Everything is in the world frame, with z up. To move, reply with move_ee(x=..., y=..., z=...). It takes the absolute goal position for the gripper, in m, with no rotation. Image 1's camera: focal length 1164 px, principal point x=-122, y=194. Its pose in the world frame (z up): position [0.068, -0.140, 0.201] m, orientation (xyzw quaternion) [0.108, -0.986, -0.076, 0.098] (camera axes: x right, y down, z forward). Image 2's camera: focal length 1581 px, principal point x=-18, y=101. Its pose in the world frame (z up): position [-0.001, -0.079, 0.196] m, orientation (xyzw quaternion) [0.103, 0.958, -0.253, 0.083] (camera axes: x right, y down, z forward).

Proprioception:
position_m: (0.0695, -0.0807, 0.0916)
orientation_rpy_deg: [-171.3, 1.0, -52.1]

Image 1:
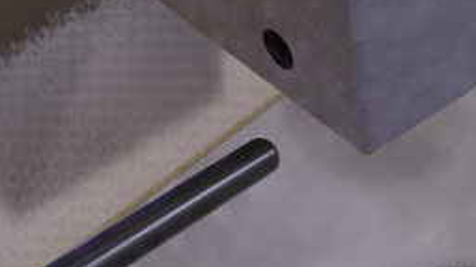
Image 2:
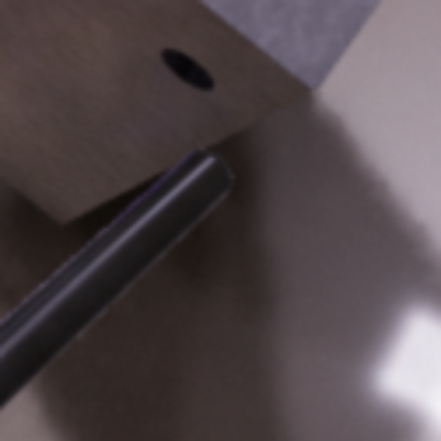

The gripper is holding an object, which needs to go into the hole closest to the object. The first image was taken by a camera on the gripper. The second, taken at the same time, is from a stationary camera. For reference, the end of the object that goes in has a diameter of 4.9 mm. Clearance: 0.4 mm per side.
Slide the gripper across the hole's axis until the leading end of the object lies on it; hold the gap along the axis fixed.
move_ee(x=0.0756, y=-0.0872, z=0.0875)
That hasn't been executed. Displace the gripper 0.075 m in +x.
move_ee(x=0.1445, y=-0.0807, z=0.0916)
